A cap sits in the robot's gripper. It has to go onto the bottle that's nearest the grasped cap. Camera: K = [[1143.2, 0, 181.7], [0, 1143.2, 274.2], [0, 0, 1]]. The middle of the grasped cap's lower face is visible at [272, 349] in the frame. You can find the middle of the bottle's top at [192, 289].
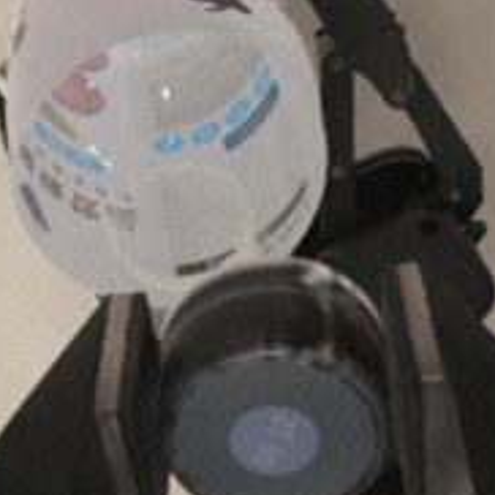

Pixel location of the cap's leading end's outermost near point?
[257, 254]
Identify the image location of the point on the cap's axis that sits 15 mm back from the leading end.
[274, 416]
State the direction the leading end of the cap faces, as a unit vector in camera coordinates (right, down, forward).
[0.05, -0.53, 0.85]
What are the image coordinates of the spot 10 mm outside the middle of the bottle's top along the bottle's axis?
[198, 326]
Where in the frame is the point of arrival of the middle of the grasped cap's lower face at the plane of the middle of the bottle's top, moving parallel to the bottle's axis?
[239, 210]
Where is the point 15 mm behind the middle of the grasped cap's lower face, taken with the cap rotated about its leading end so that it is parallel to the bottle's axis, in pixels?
[290, 425]
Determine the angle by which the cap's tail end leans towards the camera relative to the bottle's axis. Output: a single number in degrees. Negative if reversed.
8
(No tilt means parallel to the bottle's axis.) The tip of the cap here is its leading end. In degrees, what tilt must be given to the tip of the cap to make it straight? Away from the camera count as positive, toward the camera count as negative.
-8°
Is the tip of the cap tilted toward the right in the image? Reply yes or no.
yes
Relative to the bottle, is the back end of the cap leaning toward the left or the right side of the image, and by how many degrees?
Toward the left side, 7 degrees
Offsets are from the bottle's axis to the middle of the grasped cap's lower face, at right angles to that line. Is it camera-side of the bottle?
Yes.
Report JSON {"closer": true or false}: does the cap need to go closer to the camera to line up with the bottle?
{"closer": false}
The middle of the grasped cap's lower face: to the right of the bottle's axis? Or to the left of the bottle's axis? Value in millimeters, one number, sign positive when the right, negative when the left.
10
